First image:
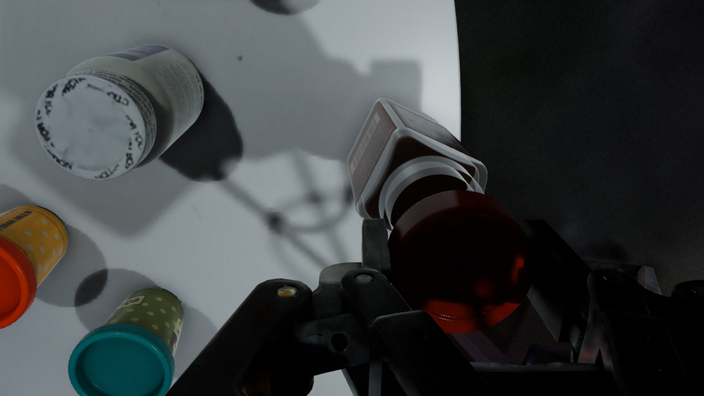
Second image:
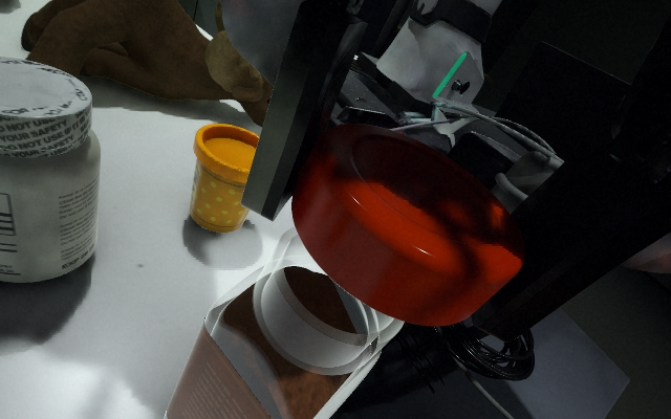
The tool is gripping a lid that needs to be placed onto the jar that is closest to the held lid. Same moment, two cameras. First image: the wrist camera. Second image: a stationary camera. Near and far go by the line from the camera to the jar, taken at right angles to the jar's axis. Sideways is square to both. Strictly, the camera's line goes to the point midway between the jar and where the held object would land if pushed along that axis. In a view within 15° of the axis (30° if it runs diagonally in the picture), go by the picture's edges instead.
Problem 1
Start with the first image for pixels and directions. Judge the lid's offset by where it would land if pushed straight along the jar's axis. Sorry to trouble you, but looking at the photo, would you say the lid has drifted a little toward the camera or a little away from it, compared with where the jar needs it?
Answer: away
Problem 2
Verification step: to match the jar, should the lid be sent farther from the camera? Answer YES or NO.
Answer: NO
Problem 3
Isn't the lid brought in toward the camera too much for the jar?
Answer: No
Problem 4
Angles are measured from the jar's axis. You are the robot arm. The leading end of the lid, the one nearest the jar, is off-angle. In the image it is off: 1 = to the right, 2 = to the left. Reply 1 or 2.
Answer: 1
